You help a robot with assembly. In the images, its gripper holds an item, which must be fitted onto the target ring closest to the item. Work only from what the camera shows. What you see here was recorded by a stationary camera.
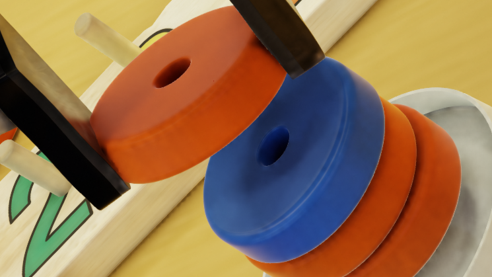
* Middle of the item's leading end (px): [204, 114]
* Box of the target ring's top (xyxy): [200, 53, 347, 241]
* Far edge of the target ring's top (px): [225, 116]
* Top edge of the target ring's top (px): [329, 56]
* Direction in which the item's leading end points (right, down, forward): [0.57, 0.74, 0.35]
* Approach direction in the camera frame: [0.73, 0.47, 0.50]
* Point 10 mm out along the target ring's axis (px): [231, 119]
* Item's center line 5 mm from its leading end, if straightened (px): [183, 101]
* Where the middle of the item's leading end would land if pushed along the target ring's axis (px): [260, 150]
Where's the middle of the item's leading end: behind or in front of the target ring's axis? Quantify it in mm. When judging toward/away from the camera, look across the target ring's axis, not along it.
Behind, 2.4 mm
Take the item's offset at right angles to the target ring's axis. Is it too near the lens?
No
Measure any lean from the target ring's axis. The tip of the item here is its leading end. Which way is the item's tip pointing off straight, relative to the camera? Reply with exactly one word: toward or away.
toward
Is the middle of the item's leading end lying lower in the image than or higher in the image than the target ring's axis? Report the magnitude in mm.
Lower, 1.8 mm
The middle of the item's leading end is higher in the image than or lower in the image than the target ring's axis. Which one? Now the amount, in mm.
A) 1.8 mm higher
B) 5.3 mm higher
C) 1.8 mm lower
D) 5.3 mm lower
C
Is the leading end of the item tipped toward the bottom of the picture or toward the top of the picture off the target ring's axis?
Down
